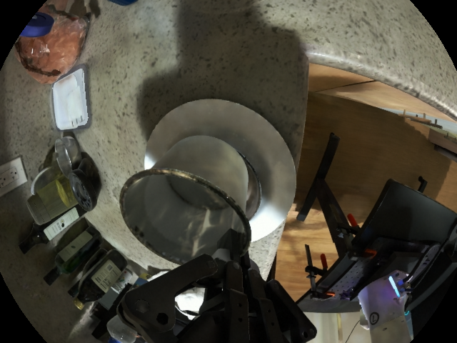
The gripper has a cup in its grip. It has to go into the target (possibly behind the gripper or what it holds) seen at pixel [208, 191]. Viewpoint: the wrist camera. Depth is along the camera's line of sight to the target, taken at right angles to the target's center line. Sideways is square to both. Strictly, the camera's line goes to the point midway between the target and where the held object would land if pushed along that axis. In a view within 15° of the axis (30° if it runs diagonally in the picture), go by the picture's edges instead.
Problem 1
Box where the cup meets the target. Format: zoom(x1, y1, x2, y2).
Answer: zoom(80, 30, 360, 310)
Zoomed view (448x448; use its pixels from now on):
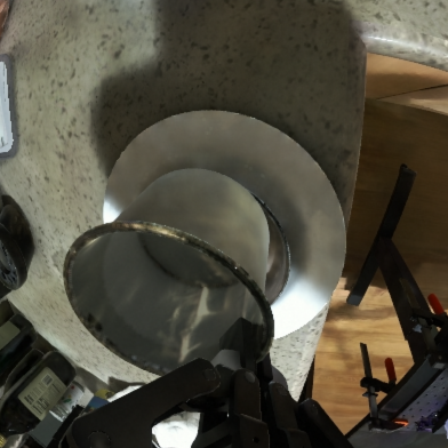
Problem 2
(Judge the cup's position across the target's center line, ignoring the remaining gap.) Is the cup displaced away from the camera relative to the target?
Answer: No
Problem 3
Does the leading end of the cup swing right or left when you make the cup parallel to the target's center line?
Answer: Right
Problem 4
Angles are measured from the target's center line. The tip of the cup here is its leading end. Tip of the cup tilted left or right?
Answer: Left
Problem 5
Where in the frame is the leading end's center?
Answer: (199, 234)
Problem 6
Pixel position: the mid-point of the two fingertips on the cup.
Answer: (243, 333)
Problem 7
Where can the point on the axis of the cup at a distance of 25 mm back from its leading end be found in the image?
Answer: (189, 255)
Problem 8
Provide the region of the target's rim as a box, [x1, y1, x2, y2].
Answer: [138, 179, 286, 319]
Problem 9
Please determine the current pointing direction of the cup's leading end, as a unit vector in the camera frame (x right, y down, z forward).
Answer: [0.12, -0.48, 0.87]
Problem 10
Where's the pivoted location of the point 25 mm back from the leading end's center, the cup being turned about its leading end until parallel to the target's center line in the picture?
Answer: (184, 251)
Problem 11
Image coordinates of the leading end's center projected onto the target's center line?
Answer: (194, 275)
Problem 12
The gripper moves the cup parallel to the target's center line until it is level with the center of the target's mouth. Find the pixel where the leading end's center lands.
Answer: (212, 220)
